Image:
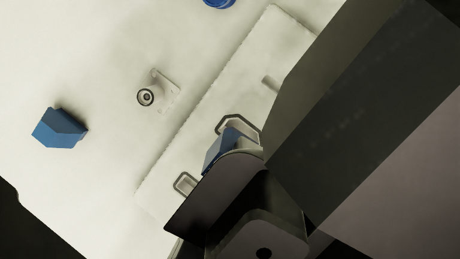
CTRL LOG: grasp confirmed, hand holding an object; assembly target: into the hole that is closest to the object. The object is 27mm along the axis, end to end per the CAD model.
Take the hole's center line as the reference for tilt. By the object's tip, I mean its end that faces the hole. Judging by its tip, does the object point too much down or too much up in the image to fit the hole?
up

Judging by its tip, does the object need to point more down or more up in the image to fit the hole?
down

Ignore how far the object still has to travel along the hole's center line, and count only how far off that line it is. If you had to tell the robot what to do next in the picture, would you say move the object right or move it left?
I'd say move it left.

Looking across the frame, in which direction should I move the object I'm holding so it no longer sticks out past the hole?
To the left.

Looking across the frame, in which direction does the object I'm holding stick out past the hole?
To the right.

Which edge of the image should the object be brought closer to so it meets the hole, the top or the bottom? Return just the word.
bottom

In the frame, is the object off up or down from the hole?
up

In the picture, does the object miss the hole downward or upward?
It misses upward in the picture.
